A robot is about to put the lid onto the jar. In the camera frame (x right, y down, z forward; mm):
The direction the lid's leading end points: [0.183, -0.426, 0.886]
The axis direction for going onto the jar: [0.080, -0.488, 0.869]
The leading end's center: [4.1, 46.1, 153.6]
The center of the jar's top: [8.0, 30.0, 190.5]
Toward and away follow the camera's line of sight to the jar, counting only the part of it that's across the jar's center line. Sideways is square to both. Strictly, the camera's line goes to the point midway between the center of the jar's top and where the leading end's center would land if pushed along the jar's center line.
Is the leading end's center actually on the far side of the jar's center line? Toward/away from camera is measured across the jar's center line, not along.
no
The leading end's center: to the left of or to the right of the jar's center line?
left
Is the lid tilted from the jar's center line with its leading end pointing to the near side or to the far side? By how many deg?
far side, 3°
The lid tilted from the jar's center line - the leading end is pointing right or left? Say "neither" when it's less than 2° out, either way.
right
